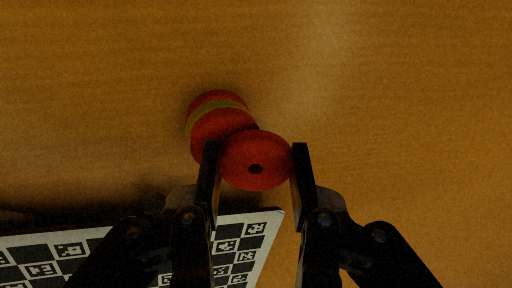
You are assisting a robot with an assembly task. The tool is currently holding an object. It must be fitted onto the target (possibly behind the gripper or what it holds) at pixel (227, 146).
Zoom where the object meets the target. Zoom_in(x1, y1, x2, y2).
zoom_in(110, 50, 330, 270)
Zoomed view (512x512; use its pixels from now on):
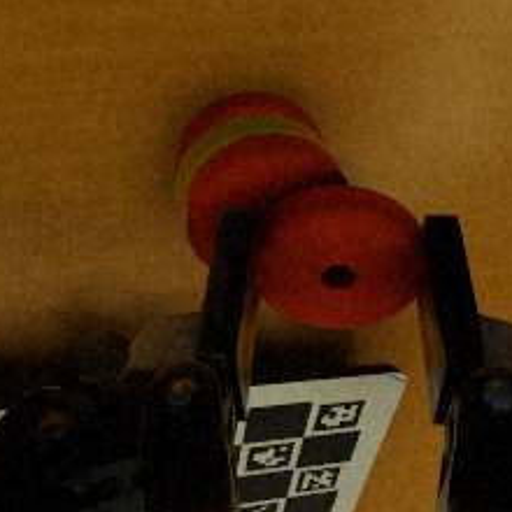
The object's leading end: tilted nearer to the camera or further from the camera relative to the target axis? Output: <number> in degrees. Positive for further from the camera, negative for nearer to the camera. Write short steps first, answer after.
Leading end at x=338, y=246
10 mm back along its center line: x=338, y=280
If it were straight, that would be at x=351, y=276
The difference has a component of 1.0 px further from the camera
At about 3.32 px/mm, that's 1.0 / 3.32 = 0.3 mm
Its back end leans asin(0.3 / 10) = 2° that way, so its leading end points nearer to the camera
=> -2
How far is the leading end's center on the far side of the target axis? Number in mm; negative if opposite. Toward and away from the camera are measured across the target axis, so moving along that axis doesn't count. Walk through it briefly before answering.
Leading end at x=338, y=246, target at x=273, y=224
Gap along the axis ≈ 7.5 mm
Pushed straight on, it lands at x=330, y=225
Its miss has a component of 20.2 px further from the camera
Scale that way ≈ 3.36 px/mm
Offset = 20.2 / 3.36 = 6.0 mm
=> 6.0
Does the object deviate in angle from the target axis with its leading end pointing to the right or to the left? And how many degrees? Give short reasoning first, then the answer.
Leading end at x=338, y=246
10 mm back along its center line: x=338, y=280
If it were straight, that would be at x=351, y=276
The difference has a component of 12.7 px to the left
At about 4.73 px/mm, that's 12.7 / 4.73 = 2.7 mm
Its back end leans asin(2.7 / 10) = 16° that way, so its leading end points to the right
=> right, 16 deg
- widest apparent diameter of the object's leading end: 171 px
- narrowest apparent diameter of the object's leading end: 119 px
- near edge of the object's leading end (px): x=318, y=183
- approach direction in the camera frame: [-0.26, -0.60, 0.76]
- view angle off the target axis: 39 deg
